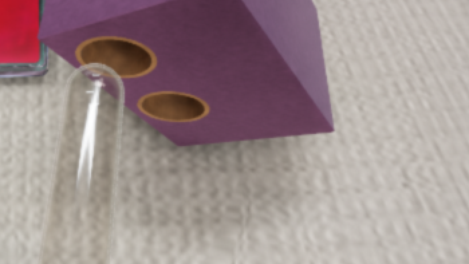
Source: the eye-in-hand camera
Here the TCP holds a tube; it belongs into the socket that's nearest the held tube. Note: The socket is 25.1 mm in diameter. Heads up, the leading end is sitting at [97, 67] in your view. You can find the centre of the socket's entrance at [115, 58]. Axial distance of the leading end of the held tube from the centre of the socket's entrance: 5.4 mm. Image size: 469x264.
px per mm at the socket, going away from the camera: 1.4
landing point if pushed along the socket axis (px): [99, 54]
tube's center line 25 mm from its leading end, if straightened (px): [87, 136]
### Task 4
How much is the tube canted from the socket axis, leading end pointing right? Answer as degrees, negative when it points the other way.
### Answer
-1
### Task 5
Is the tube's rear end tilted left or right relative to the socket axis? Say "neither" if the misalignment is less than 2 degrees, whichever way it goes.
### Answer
neither
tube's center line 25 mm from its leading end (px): [89, 136]
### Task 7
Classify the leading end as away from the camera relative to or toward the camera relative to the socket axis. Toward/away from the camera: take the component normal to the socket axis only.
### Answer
toward
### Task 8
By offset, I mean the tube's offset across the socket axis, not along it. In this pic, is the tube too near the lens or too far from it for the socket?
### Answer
Too near
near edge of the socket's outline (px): [118, 40]
